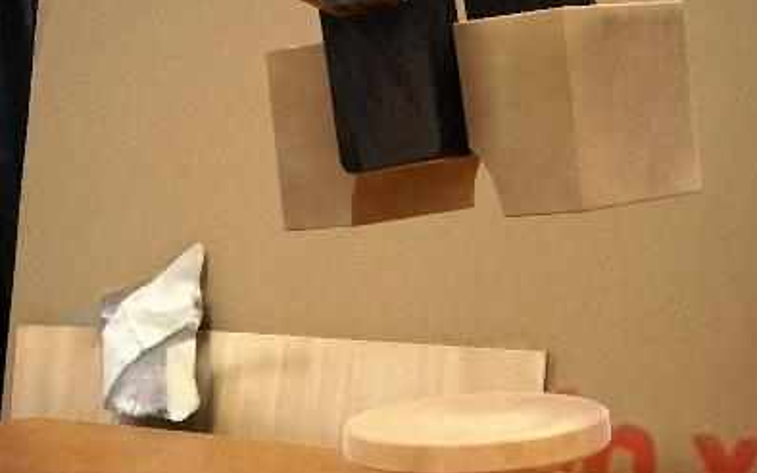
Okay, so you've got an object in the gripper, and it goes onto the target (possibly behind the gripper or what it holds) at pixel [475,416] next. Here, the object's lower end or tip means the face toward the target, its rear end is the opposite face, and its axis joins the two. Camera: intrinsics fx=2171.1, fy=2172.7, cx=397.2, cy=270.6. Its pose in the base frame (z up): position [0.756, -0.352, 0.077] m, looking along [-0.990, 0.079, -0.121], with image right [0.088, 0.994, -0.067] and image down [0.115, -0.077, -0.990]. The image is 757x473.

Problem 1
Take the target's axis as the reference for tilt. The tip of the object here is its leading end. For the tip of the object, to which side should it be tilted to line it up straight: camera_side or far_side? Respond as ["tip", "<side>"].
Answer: ["tip", "far_side"]
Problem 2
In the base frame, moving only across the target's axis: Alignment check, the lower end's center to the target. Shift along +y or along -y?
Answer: -y
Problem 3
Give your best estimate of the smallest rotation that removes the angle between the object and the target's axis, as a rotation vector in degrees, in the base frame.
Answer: [-2, 3, 0]
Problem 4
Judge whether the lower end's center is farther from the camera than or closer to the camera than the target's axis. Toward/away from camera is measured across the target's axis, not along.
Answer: farther
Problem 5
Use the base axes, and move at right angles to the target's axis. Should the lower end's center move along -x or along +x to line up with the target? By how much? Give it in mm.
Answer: +x, 6.8 mm
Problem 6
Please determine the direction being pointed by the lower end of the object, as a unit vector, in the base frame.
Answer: [0.05, 0.04, -1.00]
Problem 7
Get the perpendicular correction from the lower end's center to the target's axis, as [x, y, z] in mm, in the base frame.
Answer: [6.8, -4.6, 0.0]
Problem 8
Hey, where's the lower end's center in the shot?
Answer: [487, 212]
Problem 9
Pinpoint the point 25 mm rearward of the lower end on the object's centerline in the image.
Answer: [469, 50]
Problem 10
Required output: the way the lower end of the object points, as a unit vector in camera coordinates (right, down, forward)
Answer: [0.11, 0.99, 0.07]
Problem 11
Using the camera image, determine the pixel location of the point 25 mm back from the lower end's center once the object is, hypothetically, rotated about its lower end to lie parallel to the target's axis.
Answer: [476, 49]
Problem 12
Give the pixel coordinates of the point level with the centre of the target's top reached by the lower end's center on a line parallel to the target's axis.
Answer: [499, 405]
